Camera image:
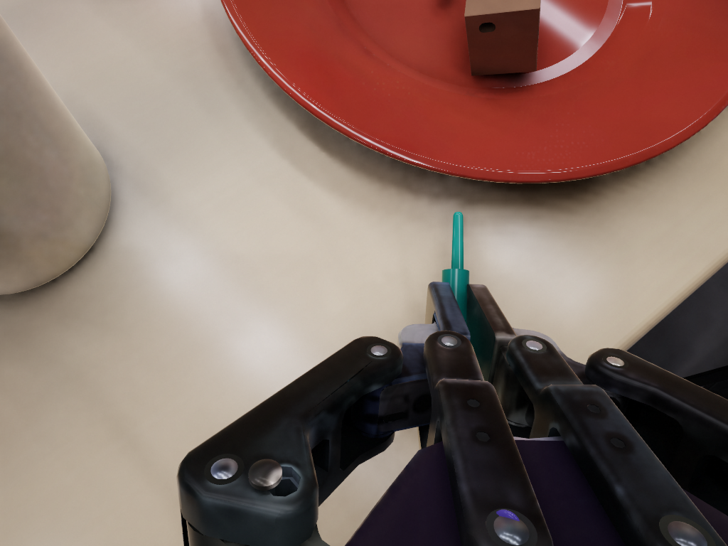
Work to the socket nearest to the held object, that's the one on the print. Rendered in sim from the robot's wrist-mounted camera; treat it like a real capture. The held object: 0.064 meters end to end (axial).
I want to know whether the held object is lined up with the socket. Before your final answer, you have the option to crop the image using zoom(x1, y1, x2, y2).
zoom(270, 0, 640, 370)
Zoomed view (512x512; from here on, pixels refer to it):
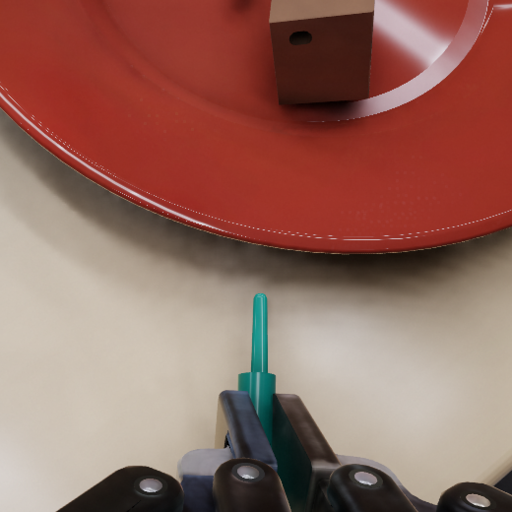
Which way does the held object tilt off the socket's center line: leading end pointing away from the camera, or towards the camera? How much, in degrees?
Towards, 7 degrees
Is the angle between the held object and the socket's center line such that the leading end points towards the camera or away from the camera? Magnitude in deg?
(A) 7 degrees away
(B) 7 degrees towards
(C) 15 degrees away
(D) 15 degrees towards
B
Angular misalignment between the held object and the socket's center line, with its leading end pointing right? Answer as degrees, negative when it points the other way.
-5
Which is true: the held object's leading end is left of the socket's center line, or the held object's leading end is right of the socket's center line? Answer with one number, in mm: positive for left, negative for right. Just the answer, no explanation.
3.7
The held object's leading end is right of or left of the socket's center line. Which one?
Left
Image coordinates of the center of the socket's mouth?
(300, 38)
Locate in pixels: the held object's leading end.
(260, 293)
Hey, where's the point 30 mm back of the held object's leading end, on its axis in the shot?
(258, 406)
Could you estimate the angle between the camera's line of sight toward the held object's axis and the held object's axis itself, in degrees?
72 degrees
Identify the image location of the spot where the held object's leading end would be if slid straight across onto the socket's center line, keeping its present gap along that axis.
(274, 294)
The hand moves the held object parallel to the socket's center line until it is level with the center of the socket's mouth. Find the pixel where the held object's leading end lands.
(287, 38)
